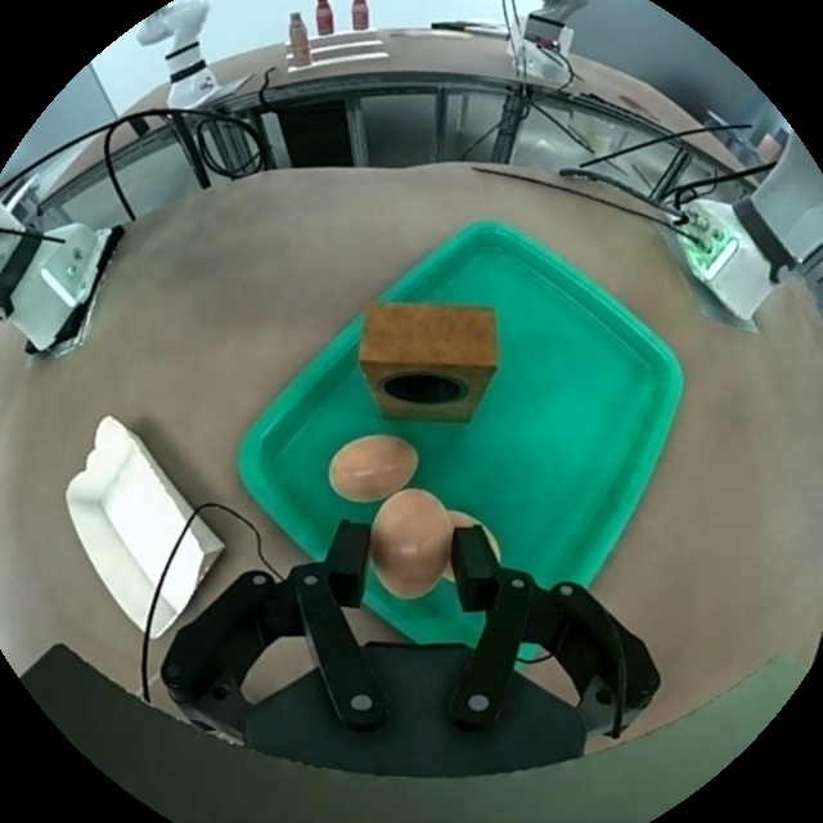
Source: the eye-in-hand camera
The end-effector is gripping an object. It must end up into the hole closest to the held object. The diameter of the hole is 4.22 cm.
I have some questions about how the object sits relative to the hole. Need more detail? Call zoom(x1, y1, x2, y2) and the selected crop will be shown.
zoom(210, 250, 600, 640)
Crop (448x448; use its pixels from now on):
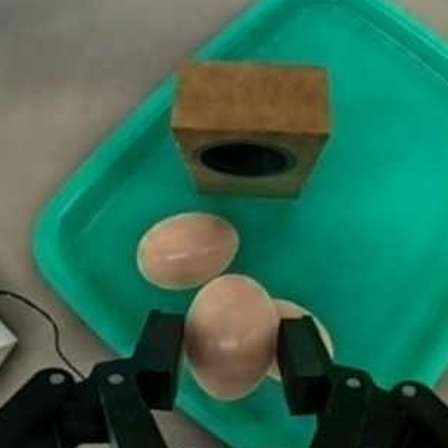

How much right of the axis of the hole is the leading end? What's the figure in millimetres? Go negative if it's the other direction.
-1

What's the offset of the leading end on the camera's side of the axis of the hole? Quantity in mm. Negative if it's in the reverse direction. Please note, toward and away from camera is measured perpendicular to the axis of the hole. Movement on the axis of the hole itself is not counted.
-3

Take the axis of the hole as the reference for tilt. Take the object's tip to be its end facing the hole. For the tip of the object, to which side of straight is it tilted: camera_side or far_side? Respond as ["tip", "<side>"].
["tip", "camera_side"]

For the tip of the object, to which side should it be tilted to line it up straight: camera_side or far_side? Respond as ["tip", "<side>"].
["tip", "far_side"]
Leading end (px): x=236, y=274
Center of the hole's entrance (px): x=243, y=161
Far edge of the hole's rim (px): x=243, y=175
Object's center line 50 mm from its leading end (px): x=227, y=379
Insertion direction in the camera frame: [0.06, -0.95, 0.29]
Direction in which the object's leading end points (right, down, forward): [0.08, -0.98, 0.18]
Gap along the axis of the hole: 53 mm
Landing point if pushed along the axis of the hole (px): x=242, y=163
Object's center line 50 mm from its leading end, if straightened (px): x=229, y=382
